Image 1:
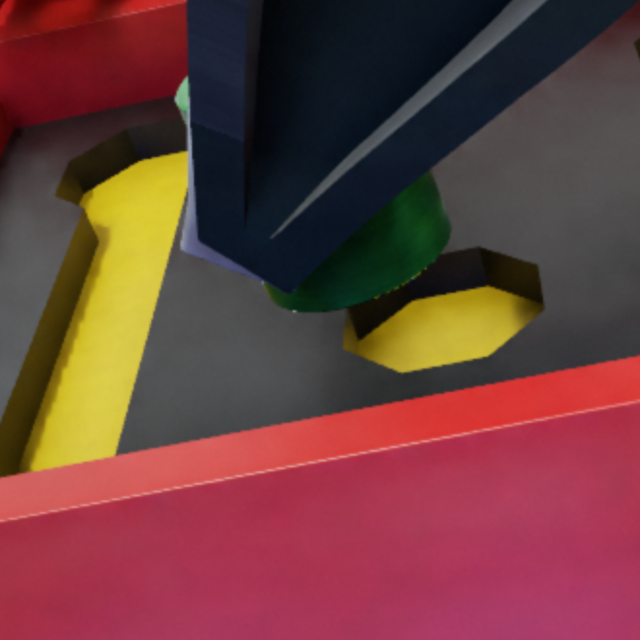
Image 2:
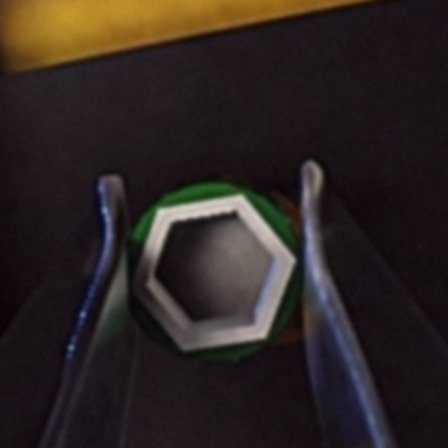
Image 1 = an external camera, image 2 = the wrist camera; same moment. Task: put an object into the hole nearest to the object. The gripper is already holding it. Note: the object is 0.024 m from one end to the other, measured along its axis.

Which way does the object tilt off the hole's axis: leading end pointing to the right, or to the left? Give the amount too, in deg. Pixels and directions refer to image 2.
1 deg left

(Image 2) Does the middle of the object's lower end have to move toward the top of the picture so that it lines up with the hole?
no

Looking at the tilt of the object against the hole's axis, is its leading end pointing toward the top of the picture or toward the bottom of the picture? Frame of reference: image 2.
down

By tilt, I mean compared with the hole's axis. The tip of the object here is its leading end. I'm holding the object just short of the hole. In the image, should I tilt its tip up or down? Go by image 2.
Up

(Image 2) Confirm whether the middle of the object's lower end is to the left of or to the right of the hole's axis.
left

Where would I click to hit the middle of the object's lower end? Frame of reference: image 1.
(359, 257)

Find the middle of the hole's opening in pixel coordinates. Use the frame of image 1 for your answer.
(442, 306)

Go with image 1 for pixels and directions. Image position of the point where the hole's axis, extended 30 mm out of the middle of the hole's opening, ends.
(380, 72)

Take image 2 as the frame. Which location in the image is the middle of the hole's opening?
(258, 273)

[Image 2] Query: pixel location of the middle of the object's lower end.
(217, 250)

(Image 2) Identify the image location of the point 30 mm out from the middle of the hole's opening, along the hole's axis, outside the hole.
(254, 332)

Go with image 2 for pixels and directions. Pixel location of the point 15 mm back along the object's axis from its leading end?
(214, 264)

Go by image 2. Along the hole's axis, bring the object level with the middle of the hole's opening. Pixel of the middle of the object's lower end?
(221, 234)

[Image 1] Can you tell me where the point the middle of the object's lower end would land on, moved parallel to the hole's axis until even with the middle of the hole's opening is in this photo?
(384, 338)

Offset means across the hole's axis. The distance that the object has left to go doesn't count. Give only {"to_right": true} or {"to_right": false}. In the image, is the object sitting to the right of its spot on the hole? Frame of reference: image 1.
{"to_right": false}

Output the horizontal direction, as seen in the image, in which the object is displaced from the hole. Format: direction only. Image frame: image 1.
left
